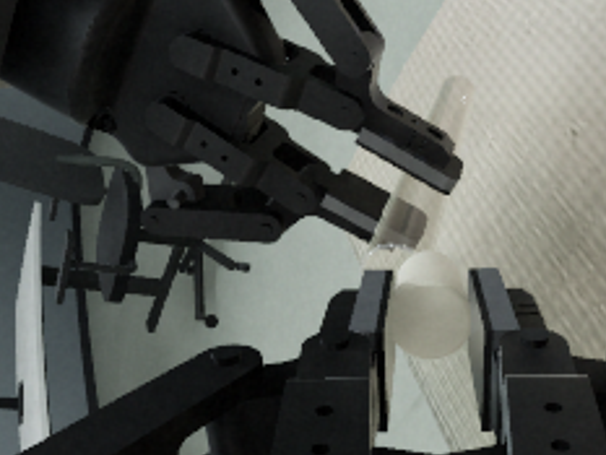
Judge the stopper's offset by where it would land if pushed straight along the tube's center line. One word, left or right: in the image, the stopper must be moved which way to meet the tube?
left
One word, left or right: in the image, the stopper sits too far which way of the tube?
right
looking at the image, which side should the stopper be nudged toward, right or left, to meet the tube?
left
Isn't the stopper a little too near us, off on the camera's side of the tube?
Yes
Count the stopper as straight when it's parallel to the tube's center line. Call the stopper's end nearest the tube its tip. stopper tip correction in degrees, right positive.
5
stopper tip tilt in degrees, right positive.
-5
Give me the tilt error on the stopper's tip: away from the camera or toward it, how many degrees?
Away from the camera, 14°
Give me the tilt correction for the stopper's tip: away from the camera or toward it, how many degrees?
Toward the camera, 14°
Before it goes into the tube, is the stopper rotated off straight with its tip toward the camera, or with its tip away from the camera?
It's rotated with its tip away from the camera.
